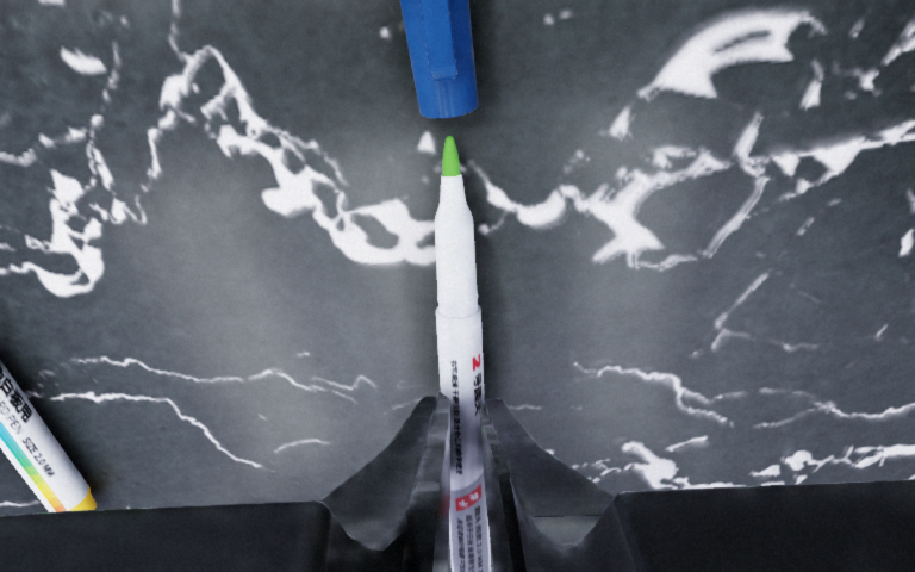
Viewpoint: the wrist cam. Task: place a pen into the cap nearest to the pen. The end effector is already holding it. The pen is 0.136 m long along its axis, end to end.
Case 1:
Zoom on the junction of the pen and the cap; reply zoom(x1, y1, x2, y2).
zoom(320, 20, 560, 260)
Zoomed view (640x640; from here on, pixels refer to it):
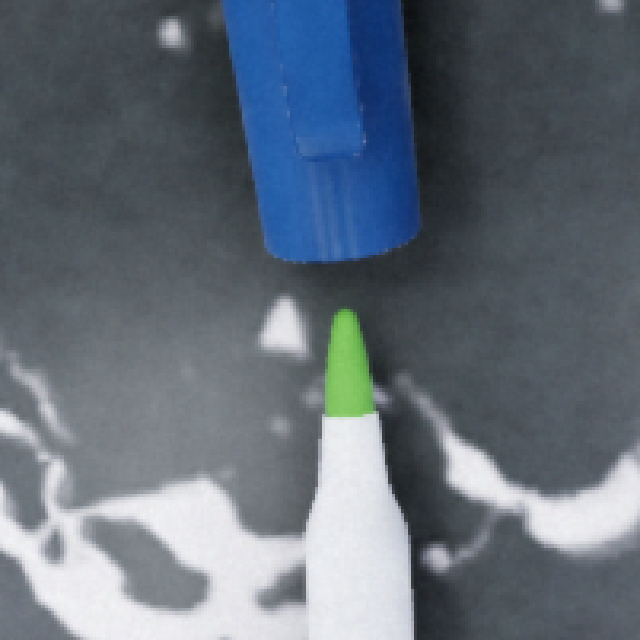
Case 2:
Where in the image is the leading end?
x=344, y=308
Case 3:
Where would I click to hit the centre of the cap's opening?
x=343, y=237
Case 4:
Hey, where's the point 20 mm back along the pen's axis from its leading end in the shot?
x=358, y=571
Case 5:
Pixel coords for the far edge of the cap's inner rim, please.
x=340, y=217
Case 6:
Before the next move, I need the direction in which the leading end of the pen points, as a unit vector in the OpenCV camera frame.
[-0.05, -0.92, -0.38]
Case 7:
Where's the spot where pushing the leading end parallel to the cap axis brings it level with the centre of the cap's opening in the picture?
x=333, y=223
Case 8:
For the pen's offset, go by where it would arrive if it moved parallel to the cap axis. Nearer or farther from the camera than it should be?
farther
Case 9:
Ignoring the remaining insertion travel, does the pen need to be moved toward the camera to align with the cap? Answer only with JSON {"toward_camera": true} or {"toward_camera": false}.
{"toward_camera": true}
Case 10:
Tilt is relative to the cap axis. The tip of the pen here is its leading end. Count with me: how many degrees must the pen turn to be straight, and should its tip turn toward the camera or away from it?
10 degrees, toward the camera.
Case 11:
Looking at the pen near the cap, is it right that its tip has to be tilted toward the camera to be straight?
Yes
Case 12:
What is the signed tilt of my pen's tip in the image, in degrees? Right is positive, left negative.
5°
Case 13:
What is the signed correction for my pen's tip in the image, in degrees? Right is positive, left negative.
-5°
